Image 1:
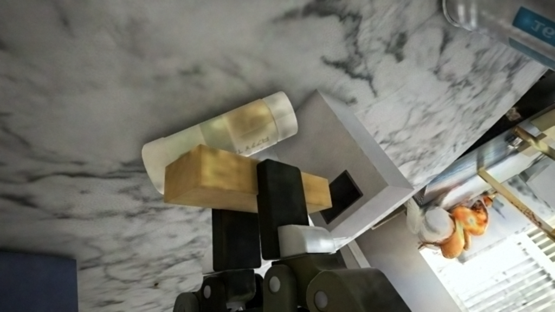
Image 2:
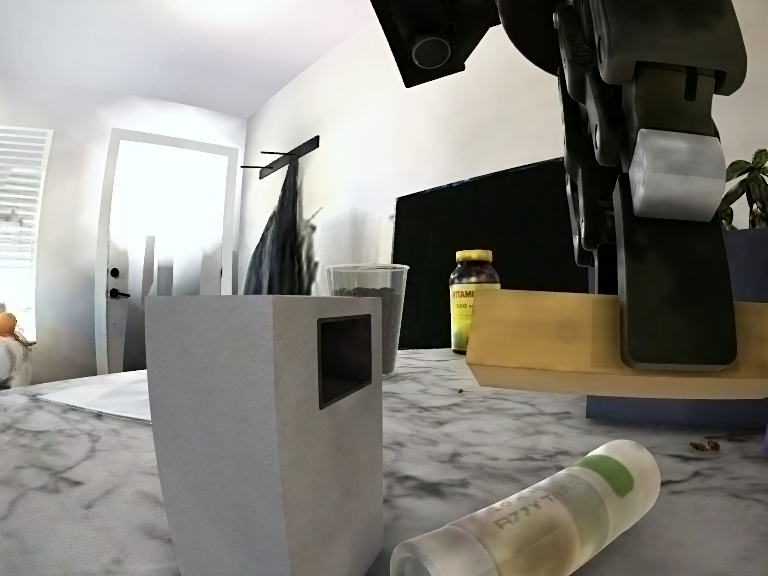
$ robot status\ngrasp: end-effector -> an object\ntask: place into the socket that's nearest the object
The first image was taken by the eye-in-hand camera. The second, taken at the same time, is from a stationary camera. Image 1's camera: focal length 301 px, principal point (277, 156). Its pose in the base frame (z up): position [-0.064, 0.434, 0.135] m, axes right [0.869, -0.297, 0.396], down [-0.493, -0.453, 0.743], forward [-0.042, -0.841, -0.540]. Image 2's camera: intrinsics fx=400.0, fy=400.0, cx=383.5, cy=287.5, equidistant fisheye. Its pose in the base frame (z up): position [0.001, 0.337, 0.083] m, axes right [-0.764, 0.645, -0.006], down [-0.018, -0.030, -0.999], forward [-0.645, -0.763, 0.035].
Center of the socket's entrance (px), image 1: (336, 197)
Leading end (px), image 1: (310, 199)
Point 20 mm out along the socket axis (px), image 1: (316, 196)
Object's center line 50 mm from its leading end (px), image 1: (235, 184)
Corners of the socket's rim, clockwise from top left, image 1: (315, 199), (345, 171), (360, 195), (328, 222)
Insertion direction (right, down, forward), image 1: [0.70, 0.14, 0.70]
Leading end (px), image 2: (477, 342)
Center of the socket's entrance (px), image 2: (348, 356)
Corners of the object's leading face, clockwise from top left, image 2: (474, 286), (486, 327), (478, 386), (464, 363)
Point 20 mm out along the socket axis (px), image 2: (431, 359)
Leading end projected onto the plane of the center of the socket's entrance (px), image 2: (344, 339)
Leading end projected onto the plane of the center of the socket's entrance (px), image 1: (342, 200)
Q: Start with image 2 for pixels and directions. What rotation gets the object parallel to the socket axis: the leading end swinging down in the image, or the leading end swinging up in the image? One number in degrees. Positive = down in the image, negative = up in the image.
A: 4
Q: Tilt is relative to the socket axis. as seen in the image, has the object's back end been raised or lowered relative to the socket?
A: it's been lowered.
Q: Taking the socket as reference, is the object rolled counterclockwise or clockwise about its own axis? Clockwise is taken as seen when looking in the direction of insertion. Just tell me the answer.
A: Clockwise
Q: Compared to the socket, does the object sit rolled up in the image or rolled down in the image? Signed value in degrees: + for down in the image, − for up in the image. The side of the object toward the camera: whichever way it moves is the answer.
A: -21
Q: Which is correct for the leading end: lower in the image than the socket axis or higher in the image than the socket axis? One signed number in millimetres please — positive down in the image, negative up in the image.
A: -3.8
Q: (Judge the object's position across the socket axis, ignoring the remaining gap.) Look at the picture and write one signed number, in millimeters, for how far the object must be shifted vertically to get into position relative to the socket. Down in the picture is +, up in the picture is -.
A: +3.8 mm
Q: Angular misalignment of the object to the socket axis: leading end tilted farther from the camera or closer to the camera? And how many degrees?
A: Farther, 2 degrees
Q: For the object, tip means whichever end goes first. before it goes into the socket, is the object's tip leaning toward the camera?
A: no
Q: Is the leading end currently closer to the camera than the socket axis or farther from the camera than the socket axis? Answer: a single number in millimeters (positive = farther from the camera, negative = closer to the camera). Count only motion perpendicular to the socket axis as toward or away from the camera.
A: -2.8
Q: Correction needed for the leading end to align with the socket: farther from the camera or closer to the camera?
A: Farther
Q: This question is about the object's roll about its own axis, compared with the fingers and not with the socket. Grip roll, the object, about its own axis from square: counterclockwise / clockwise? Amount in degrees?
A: Clockwise, 1 degree
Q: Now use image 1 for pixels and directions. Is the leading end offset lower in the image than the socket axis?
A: Yes
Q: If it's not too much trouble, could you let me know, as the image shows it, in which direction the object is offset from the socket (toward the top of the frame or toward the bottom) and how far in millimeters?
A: Toward the bottom of the frame, 1.8 mm
